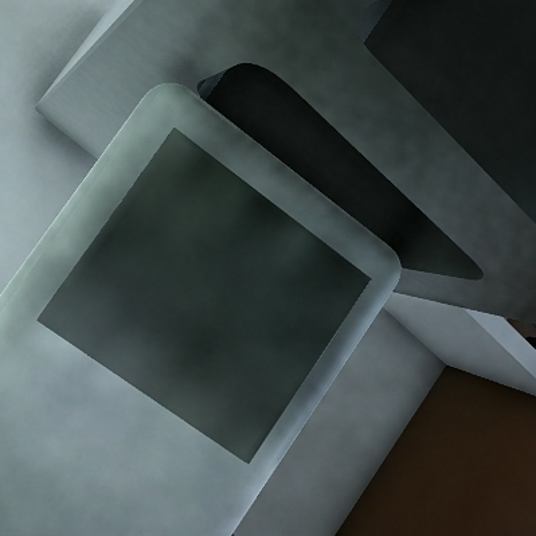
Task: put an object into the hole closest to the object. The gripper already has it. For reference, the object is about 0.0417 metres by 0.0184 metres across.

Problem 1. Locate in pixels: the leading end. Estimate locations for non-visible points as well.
(274,174)
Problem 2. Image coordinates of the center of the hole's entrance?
(337,182)
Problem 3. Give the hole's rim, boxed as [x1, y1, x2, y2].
[187, 55, 498, 284]
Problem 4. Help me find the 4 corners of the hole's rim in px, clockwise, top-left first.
(187,87), (257,55), (498,284), (389,266)
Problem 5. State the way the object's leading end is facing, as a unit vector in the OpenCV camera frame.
[0.58, -0.81, 0.08]
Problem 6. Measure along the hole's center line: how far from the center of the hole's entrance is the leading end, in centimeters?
0.18 cm
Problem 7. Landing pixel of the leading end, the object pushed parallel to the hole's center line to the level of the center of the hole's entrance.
(281,163)
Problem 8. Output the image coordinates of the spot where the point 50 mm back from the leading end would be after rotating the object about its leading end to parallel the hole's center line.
(64,479)
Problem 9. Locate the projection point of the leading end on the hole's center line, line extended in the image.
(329,193)
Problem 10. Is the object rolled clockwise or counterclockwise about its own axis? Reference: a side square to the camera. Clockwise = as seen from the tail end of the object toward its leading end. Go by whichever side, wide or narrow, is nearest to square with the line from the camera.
Clockwise
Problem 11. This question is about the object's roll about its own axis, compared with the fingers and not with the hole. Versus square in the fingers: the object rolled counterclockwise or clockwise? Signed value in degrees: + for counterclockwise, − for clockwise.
6.6
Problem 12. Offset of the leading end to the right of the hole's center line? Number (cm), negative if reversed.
-0.75
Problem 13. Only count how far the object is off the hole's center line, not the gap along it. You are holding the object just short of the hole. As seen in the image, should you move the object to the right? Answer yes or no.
Yes
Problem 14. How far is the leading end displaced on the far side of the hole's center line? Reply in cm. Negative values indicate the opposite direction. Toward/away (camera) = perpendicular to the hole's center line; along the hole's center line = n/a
0.50
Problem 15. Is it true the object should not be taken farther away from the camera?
Yes
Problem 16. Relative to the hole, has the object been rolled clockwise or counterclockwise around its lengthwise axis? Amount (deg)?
Counterclockwise, 8.9 degrees
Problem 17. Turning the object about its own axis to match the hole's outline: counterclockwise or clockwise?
Clockwise
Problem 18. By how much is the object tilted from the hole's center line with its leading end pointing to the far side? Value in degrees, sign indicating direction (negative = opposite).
-1.2
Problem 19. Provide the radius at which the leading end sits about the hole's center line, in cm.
0.90 cm
